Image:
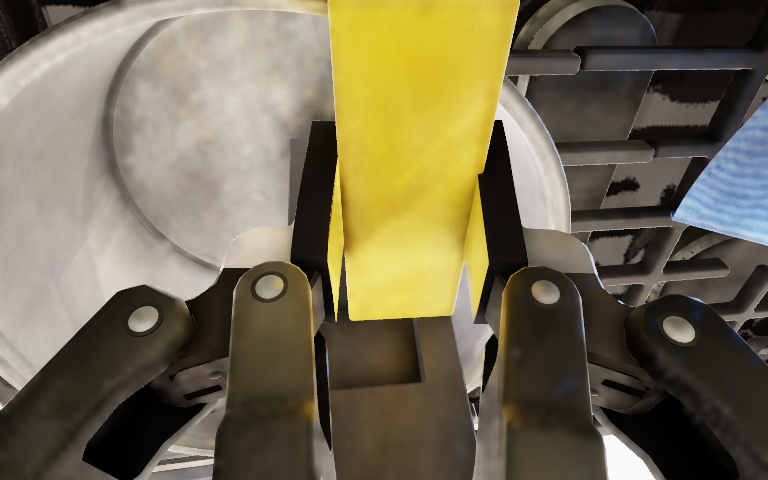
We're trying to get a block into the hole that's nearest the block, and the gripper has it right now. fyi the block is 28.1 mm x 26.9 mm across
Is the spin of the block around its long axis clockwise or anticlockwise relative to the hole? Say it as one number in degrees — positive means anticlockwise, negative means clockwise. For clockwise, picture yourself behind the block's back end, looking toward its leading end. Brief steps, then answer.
Across its leading end, its midline runs from (348, 282) to (446, 277)
Matched to the hole, that would run from (348, 283) to (445, 276)
So it's rolled about 2° clockwise
Answer: -2
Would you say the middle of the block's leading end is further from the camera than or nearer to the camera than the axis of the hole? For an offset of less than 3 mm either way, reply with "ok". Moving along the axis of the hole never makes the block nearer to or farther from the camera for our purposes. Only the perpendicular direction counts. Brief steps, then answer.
Leading end at (397, 279), hole at (366, 337)
Gap along the axis ≈ 20.9 mm
Pushed straight in, it lands at (394, 314)
Its miss has a component of 23.3 px further from the camera
Scale that way ≈ 2.88 px/mm
Offset = 23.3 / 2.88 = 8.1 mm
Answer: Further
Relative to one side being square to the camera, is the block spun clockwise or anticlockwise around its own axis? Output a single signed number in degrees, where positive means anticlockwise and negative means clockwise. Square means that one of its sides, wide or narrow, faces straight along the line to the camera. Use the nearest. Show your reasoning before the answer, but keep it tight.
Across its leading end, its midline runs from (348, 282) to (446, 277)
Square to the camera, that would run from (348, 276) to (446, 282)
So it's rolled about 8° anticlockwise
Answer: 8
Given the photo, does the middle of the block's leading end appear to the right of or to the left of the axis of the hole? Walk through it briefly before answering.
Leading end at (397, 279), hole at (366, 337)
Gap along the axis ≈ 20.9 mm
Pushed straight in, it lands at (394, 314)
Its miss has a component of 27.2 px to the right
Scale that way ≈ 3.18 px/mm
Offset = 27.2 / 3.18 = 8.6 mm
Answer: Right
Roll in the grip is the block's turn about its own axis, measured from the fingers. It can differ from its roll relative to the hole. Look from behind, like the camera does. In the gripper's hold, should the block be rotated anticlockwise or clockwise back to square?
It should be rotated clockwise by 6 degrees.
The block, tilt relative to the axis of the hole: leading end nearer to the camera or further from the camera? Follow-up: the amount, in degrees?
Nearer, 5°
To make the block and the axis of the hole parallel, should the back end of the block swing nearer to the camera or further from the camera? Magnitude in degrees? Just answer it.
Nearer, 5°
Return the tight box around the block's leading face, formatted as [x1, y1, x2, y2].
[347, 242, 454, 322]
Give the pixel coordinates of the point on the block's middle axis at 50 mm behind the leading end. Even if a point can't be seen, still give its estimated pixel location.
(406, 133)
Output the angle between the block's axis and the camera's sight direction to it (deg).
38°
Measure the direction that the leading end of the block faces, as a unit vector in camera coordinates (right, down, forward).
[-0.02, 0.67, 0.74]
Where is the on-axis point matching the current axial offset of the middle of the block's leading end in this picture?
(366, 303)
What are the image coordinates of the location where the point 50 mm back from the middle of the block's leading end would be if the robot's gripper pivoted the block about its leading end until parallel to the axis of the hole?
(407, 148)
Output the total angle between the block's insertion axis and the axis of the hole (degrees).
5°
